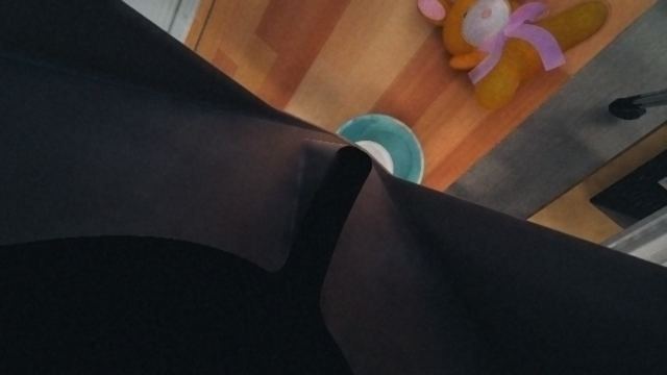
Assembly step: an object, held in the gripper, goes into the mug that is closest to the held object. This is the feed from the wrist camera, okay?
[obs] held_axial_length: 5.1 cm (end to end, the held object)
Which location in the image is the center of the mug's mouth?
(370, 166)
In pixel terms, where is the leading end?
(366, 168)
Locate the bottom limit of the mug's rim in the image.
(368, 211)
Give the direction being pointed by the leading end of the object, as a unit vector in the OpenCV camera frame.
[0.42, -0.23, 0.88]
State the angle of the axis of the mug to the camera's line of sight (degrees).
13.3°
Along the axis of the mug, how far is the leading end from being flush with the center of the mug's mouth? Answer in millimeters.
Unclear when looking along the axis: roughly 6 to 20 mm. A side view would help.
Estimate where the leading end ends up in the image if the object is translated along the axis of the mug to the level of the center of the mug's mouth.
(370, 166)
